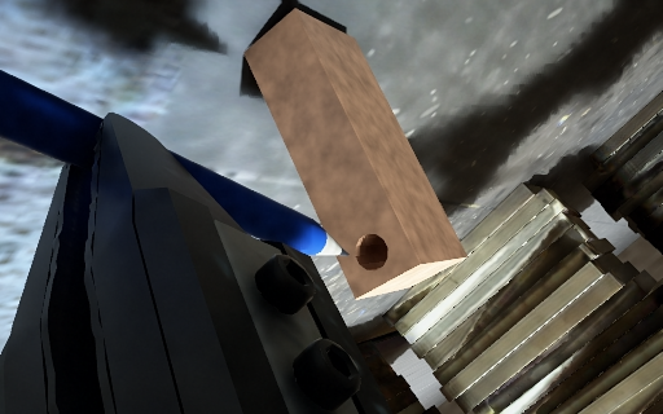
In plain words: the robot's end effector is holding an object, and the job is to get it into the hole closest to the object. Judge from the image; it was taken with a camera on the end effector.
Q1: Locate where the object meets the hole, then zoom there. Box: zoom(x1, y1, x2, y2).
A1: zoom(290, 170, 450, 330)
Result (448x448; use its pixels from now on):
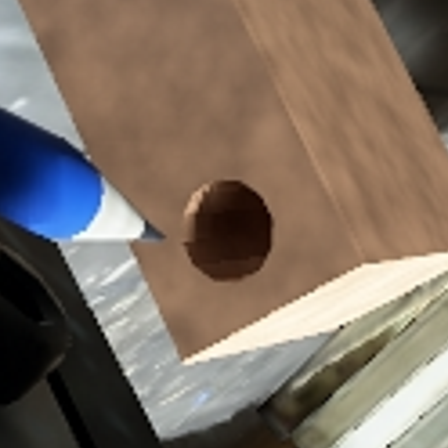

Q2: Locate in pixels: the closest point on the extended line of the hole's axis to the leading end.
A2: (162, 237)

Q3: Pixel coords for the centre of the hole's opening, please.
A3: (226, 231)

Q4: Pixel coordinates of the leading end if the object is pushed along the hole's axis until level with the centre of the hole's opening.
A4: (225, 232)

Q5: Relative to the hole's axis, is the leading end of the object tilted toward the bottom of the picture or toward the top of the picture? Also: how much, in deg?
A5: 17° down

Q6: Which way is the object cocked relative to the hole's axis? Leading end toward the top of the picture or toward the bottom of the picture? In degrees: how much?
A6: 17° down

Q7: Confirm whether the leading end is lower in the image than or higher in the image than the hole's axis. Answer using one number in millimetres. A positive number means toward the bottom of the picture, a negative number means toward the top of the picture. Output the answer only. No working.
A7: +0.1

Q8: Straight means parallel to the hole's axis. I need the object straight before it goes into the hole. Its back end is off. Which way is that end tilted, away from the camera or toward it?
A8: Away from the camera.

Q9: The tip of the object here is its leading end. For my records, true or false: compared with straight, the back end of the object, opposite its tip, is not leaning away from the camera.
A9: False

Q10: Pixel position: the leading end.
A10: (161, 238)
